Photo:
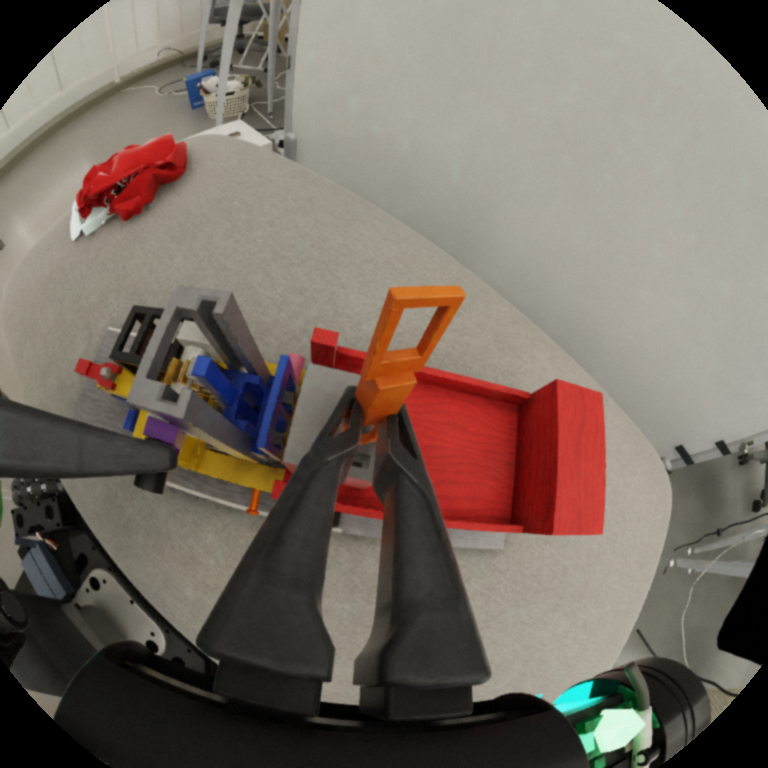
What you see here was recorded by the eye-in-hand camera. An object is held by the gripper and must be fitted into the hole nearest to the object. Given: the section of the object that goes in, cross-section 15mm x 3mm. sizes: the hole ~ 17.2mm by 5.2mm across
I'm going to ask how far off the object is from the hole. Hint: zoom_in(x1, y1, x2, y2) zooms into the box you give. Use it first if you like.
zoom_in(270, 340, 420, 490)
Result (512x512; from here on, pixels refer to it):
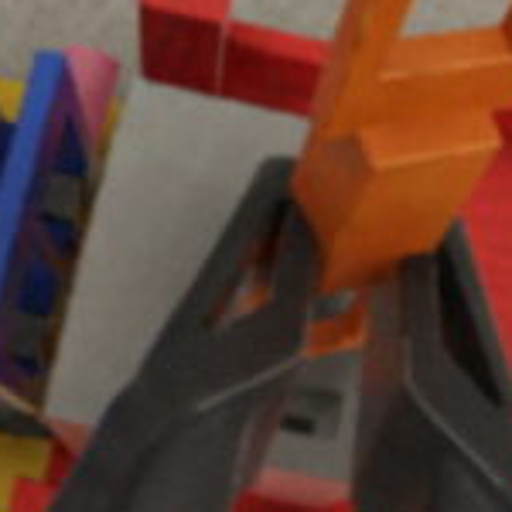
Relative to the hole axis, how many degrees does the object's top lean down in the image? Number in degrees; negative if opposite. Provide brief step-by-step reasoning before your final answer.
Lower end at (298, 347)
50 mm back along its center line: (428, 79)
If it were straight, that would be at (393, 199)
The difference has a component of 128.5 px up in the image
At about 14.24 px/mm, that's 128.5 / 14.24 = 9.0 mm
Its top leans asin(9.0 / 50) = 10° that way, so its lower end points down in the image
=> -10
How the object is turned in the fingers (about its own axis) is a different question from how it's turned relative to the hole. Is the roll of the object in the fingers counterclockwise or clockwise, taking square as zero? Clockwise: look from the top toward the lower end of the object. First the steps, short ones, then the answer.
Across its lower end, its midline runs from (231, 362) to (364, 332)
Square in the fingers, that would run from (229, 330) to (367, 363)
So it's rolled about 28° counterclockwise
=> counterclockwise
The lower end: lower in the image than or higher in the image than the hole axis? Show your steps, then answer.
Lower end at (298, 347), hole at (261, 400)
Gap along the axis ≈ 1.7 mm
Pushed straight in, it lands at (296, 350)
Its miss has a component of 52.3 px up in the image
Scale that way ≈ 9.21 px/mm
Offset = 52.3 / 9.21 = 5.7 mm
=> higher
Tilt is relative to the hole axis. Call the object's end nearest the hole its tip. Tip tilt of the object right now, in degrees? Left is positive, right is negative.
+3°
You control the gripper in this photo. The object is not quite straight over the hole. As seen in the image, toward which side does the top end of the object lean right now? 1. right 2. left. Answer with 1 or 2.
1
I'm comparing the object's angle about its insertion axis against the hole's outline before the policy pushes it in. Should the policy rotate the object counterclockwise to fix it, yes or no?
No.
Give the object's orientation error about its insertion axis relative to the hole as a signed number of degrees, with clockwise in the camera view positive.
-27°
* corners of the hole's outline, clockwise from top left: (187, 359), (344, 393), (336, 440), (177, 406)
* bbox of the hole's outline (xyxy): [177, 359, 344, 440]
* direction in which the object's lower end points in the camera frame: [-0.24, 0.51, 0.82]
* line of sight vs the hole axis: 9°
